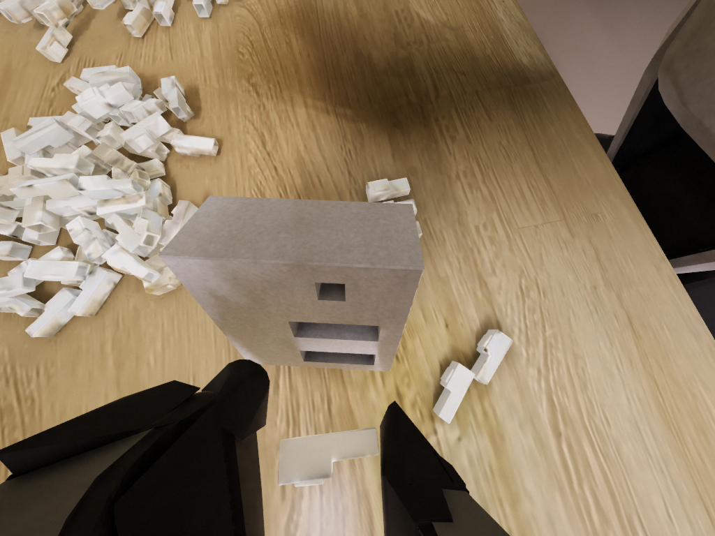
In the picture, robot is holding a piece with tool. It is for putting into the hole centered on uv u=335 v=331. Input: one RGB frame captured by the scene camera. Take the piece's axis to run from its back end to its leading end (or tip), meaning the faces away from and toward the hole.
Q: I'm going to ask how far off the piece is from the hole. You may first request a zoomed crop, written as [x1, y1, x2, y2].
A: [240, 290, 480, 530]
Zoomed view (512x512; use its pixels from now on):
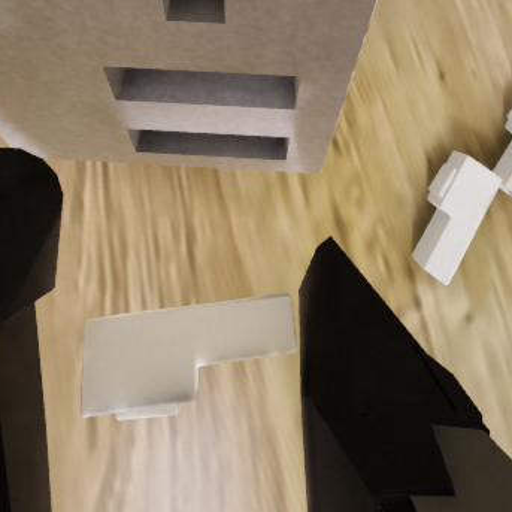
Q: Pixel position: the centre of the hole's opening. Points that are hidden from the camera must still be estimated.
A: [203, 89]
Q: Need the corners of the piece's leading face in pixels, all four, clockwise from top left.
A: [84, 320], [99, 317], [284, 292], [290, 292]
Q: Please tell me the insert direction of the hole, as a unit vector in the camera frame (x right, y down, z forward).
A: [0.05, -0.74, 0.67]
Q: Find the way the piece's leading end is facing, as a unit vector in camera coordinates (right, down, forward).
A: [-0.11, -0.83, 0.54]
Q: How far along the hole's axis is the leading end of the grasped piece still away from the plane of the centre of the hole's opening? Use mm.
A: 23.3 mm
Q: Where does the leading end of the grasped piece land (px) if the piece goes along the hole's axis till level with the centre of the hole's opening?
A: [209, 133]
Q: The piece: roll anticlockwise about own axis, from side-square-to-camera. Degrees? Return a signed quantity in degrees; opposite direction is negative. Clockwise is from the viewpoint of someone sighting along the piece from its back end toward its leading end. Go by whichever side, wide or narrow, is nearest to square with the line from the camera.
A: 3
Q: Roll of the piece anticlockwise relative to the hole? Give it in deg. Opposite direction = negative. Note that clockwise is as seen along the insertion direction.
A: -1
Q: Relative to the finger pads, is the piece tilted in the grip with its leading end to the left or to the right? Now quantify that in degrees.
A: 0°
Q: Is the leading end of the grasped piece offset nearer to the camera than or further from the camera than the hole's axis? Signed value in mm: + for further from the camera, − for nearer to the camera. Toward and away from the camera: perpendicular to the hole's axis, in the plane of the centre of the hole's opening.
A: 15.2
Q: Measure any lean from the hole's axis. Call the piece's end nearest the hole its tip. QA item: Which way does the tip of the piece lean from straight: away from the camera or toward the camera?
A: The tip leans 8° toward the camera.
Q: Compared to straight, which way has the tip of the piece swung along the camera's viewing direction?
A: Toward the camera
